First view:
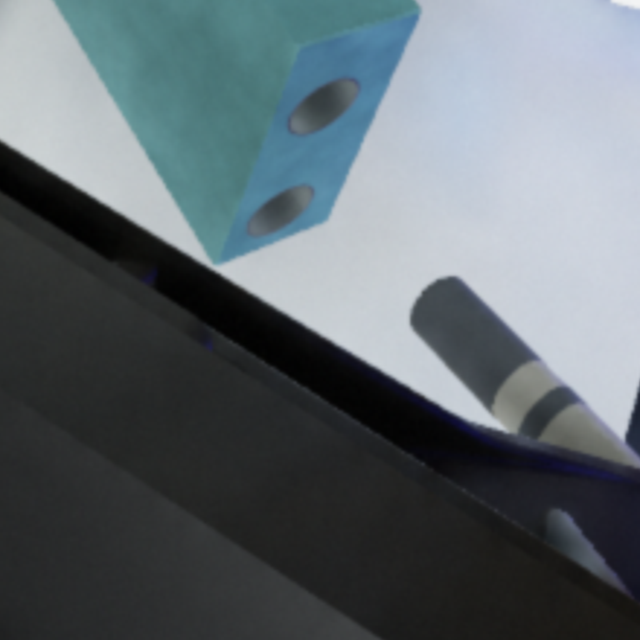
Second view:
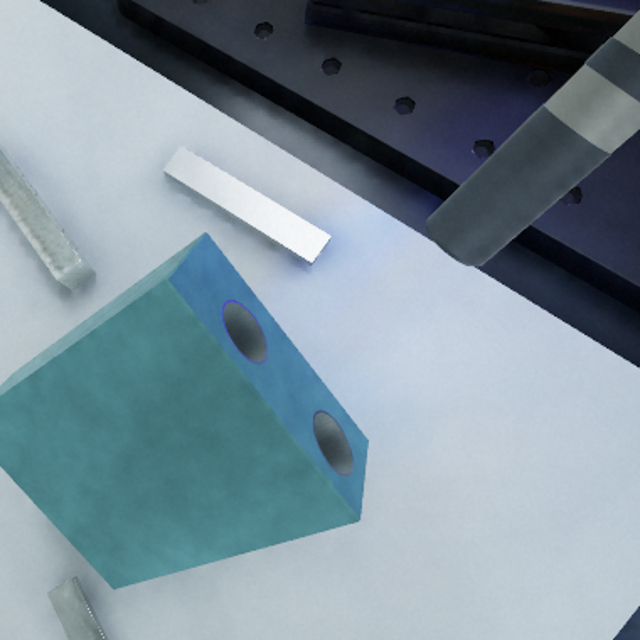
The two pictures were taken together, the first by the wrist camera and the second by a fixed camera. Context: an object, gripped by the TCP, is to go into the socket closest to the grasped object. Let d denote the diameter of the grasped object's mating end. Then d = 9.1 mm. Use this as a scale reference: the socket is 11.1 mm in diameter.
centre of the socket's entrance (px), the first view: (324, 106)
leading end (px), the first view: (434, 301)
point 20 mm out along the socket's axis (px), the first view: (398, 212)
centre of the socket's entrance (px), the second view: (245, 331)
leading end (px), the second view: (450, 245)
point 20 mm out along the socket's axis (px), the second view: (352, 270)
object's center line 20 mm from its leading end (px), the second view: (593, 113)
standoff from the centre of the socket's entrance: 32.7 mm
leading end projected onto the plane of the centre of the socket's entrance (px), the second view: (254, 350)
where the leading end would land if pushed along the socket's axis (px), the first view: (310, 123)

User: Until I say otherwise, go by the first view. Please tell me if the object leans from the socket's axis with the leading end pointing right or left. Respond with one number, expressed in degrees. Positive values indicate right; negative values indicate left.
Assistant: -8

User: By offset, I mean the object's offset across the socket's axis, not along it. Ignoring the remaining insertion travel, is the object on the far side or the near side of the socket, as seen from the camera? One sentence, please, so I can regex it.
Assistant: It is on the far side.

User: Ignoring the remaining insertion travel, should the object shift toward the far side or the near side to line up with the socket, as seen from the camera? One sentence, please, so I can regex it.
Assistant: It should shift toward the near side.

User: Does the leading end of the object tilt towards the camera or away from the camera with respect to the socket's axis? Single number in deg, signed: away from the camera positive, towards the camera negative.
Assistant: +16
